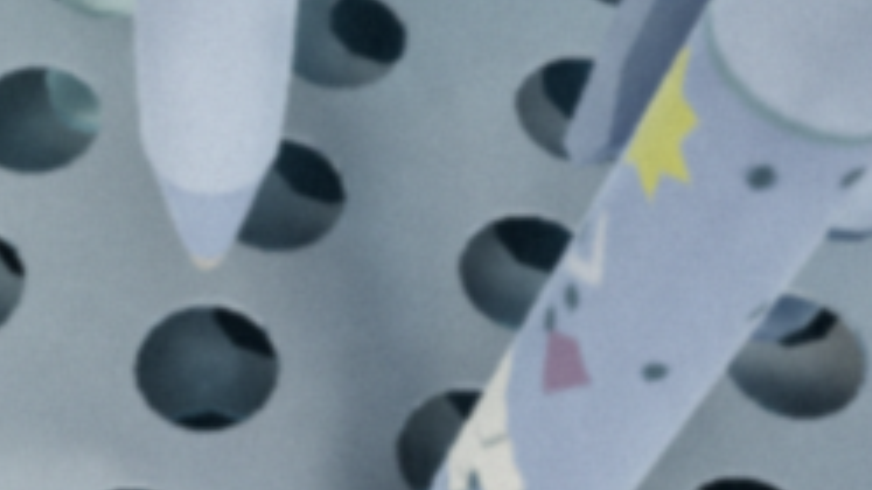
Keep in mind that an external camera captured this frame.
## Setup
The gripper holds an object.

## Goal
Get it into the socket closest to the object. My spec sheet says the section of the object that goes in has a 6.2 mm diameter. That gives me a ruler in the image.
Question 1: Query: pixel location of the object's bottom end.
(206, 256)

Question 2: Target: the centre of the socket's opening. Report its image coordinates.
(206, 364)

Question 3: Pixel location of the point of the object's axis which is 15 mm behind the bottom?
(211, 127)

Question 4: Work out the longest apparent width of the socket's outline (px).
145

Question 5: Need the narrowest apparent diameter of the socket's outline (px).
131

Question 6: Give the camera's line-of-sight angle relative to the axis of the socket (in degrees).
26

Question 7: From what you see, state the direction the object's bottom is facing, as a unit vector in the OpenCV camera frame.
[-0.03, 0.64, 0.77]

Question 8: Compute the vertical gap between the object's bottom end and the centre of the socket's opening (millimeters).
17.9

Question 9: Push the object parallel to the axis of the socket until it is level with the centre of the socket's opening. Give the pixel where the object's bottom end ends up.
(212, 365)

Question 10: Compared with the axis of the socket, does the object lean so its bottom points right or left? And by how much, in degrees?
3° left

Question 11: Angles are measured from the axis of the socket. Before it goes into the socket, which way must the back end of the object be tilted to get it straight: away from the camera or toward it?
The back end must be tilted 6° toward the camera.

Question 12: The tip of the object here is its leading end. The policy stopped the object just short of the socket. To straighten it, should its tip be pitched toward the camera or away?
Its tip should be pitched away from the camera.
